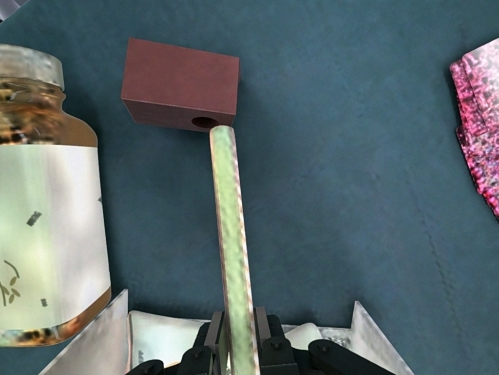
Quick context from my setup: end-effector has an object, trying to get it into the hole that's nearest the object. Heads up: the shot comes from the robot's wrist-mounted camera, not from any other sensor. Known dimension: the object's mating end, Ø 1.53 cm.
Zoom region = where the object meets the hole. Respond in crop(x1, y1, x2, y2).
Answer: crop(160, 80, 280, 200)
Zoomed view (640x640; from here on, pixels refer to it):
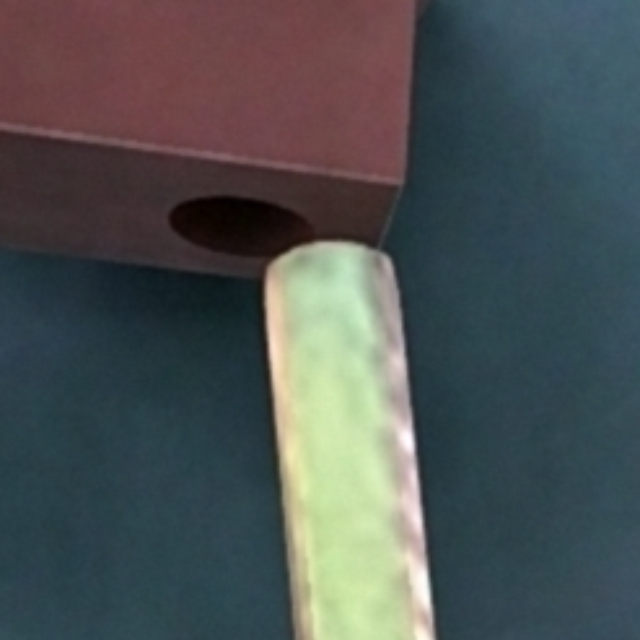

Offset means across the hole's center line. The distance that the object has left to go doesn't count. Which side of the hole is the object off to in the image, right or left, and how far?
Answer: Right, 10 mm

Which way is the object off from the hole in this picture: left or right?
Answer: right

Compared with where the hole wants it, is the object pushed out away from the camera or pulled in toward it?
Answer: Pulled in

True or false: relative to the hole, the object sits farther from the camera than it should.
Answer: False

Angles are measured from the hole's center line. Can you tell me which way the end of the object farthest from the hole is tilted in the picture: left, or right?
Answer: Right

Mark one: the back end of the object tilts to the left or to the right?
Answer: right

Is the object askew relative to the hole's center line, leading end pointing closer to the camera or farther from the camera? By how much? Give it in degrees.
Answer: closer, 2°

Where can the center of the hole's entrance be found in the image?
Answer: [242, 228]

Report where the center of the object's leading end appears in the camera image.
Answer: [328, 258]

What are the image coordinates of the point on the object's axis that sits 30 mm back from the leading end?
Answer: [353, 512]

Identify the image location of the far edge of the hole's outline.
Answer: [243, 256]

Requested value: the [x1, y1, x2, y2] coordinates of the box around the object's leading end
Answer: [265, 235, 390, 279]

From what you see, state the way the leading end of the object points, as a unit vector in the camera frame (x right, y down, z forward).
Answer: [-0.11, -0.99, 0.10]

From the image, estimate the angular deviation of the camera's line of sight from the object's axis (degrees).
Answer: 70°

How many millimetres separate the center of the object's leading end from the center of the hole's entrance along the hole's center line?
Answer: 4 mm

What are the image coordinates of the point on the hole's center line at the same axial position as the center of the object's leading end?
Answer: [240, 258]

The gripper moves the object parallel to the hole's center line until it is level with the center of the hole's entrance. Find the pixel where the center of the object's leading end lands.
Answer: [330, 227]
